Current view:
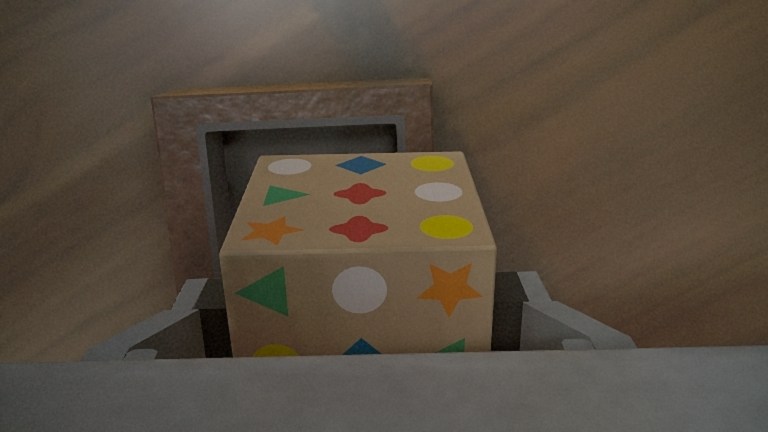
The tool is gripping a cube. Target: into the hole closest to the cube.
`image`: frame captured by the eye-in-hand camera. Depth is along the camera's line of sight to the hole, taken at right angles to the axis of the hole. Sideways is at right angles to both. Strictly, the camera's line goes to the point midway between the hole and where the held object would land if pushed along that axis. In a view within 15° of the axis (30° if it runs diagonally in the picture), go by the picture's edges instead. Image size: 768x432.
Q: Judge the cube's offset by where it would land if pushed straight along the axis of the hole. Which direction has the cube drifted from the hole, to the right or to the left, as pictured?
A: It has drifted to the right.
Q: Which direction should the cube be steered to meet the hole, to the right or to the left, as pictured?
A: It should be steered to the left.
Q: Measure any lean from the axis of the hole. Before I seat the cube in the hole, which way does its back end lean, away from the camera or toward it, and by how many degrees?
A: Away from the camera, by 9 degrees.
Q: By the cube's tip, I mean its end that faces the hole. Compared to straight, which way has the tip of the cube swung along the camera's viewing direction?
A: Toward the camera
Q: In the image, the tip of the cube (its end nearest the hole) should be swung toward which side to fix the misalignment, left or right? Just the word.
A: right
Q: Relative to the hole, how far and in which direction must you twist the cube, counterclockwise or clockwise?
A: Twist it 2° counterclockwise.
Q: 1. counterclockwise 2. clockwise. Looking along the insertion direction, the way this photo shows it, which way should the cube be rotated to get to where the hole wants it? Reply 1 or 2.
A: 1
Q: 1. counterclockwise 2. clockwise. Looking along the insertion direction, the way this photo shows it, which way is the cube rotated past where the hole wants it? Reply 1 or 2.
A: 2
